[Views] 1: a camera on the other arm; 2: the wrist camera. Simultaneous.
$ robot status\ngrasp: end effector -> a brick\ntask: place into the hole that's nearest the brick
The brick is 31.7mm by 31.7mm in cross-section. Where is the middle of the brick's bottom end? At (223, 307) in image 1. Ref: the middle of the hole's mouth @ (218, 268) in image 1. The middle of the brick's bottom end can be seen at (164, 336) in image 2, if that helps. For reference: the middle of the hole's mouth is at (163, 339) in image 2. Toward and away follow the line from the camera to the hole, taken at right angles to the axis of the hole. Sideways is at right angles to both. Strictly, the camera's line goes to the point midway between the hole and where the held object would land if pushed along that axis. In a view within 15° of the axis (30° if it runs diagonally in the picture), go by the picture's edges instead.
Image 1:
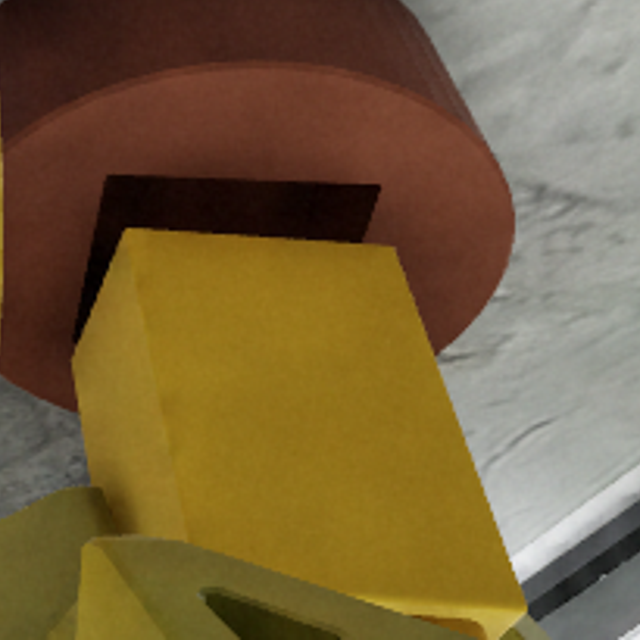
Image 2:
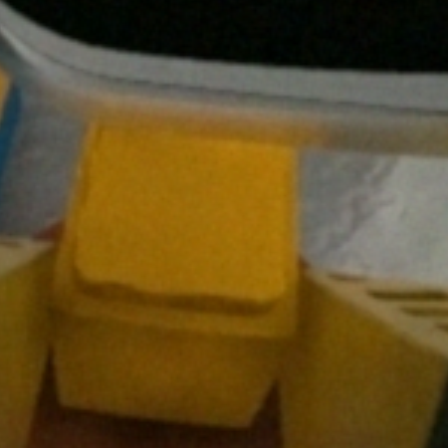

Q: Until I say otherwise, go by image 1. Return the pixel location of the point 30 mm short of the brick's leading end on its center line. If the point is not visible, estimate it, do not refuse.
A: (290, 569)

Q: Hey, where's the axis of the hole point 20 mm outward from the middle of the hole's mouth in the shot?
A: (263, 416)

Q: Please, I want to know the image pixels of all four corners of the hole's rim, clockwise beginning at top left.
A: (105, 174), (382, 184), (322, 354), (71, 343)

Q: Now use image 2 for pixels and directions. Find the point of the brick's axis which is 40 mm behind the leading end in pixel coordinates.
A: (184, 217)

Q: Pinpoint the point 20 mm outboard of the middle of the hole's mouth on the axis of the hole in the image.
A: (172, 278)

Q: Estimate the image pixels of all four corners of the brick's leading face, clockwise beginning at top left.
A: (89, 250), (256, 270), (248, 428), (59, 405)

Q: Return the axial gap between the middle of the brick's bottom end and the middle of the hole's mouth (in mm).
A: 4.2 mm

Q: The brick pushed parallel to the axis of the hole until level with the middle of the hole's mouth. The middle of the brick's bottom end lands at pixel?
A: (162, 348)

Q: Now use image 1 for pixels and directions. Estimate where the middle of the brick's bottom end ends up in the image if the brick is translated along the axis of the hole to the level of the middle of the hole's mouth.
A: (214, 278)

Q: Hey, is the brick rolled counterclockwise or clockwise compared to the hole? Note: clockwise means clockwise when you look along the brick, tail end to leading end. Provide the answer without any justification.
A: clockwise

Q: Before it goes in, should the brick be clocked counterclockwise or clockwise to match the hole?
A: counterclockwise

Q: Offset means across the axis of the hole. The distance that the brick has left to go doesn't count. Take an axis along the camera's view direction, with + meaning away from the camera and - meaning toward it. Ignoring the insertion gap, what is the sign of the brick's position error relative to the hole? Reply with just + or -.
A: +

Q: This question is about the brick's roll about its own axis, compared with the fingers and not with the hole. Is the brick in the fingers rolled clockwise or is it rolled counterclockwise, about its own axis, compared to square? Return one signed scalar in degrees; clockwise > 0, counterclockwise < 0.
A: 1

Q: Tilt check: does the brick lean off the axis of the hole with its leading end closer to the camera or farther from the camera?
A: closer

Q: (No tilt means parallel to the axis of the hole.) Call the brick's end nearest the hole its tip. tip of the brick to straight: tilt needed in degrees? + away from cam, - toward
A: +7°

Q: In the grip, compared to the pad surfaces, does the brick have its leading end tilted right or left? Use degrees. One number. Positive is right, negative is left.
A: 0
